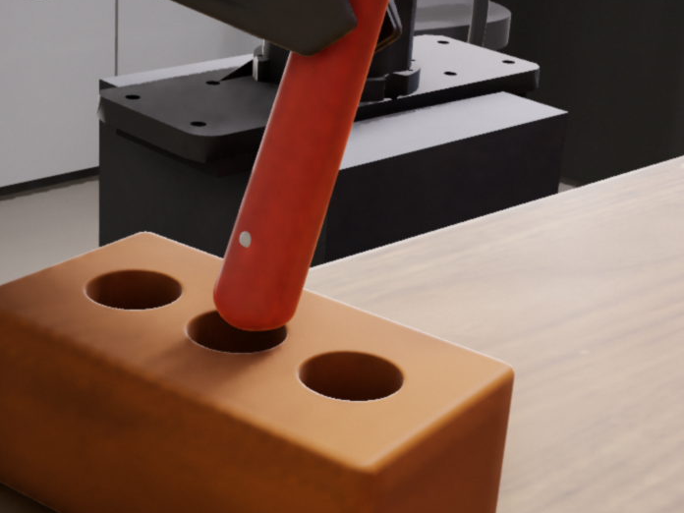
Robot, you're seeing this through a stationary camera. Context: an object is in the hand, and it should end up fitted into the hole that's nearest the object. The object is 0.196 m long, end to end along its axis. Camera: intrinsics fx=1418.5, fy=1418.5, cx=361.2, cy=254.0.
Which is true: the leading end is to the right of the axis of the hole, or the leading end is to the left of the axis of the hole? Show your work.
Leading end at (246, 325), hole at (236, 330)
Gap along the axis ≈ 1.9 mm
Pushed straight in, it lands at (246, 333)
Its miss has a component of 9.7 px to the right
Scale that way ≈ 5.05 px/mm
Offset = 9.7 / 5.05 = 1.9 mm
=> Right

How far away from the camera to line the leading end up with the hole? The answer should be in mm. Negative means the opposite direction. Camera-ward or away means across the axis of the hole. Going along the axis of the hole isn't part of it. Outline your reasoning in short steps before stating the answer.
Leading end at (246, 325), hole at (236, 330)
Gap along the axis ≈ 1.9 mm
Pushed straight in, it lands at (246, 333)
Its miss has a component of 3.2 px nearer to the camera
Scale that way ≈ 2.18 px/mm
Offset = 3.2 / 2.18 = 1.5 mm
=> 1.5

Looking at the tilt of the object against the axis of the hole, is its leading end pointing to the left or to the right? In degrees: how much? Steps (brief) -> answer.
Leading end at (246, 325)
30 mm back along its center line: (282, 182)
If it were straight, that would be at (253, 182)
The difference has a component of 28.7 px to the right
At about 5.25 px/mm, that's 28.7 / 5.25 = 5.5 mm
Its tail end leans asin(5.5 / 30) = 11° that way, so its leading end points to the left
=> 11° left

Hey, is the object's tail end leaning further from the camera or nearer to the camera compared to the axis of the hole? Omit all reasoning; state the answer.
Further
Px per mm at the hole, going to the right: 5.0
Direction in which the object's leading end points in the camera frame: [-0.25, 0.92, 0.29]
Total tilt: 11°
